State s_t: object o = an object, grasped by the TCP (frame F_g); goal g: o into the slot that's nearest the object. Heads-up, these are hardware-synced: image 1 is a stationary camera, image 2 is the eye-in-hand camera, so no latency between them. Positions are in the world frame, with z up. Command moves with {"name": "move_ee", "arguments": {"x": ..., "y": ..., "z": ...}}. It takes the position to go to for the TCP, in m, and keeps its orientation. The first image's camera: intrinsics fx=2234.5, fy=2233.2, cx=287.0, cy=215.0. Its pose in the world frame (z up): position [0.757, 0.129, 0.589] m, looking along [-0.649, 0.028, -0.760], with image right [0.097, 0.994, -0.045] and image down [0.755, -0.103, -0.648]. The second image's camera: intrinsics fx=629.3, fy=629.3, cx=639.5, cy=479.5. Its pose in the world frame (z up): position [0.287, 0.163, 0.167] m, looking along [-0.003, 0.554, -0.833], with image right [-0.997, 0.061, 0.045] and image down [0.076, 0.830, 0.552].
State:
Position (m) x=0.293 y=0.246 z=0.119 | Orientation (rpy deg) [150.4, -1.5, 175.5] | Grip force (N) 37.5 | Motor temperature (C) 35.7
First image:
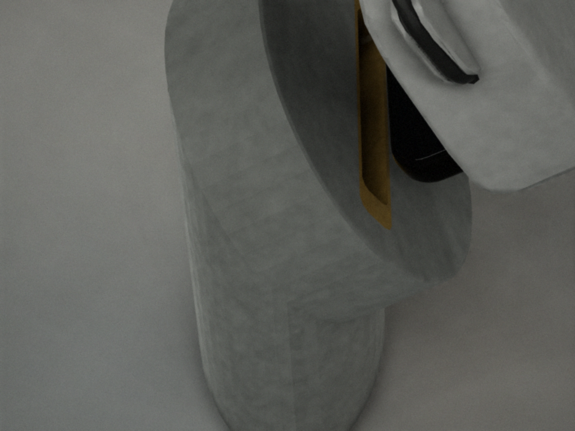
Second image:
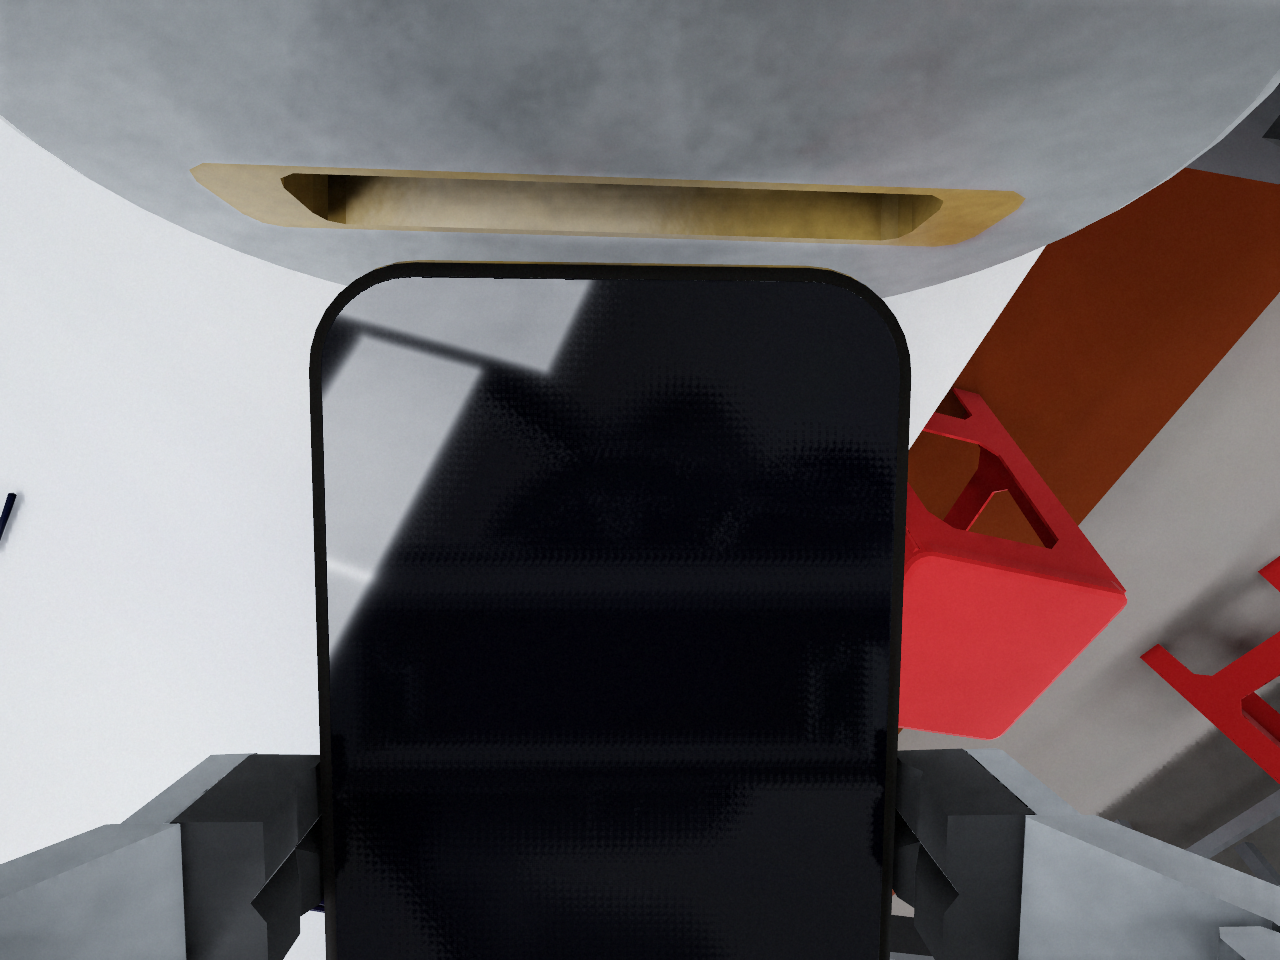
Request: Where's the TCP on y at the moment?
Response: 0.246 m

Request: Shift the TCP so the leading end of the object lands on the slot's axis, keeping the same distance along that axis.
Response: {"name": "move_ee", "arguments": {"x": 0.292, "y": 0.245, "z": 0.120}}
